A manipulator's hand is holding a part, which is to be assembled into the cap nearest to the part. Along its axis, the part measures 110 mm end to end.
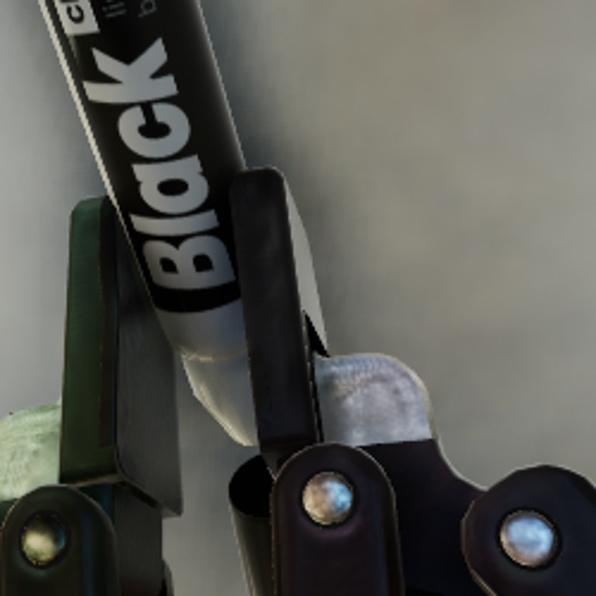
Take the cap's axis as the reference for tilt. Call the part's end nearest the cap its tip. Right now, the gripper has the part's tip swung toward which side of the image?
Right
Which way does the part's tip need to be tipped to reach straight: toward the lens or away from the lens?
Toward the lens, by 3°.
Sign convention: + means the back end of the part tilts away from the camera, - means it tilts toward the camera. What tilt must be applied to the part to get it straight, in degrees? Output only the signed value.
+3
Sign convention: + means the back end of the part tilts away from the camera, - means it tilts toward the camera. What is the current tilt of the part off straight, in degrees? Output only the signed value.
-3
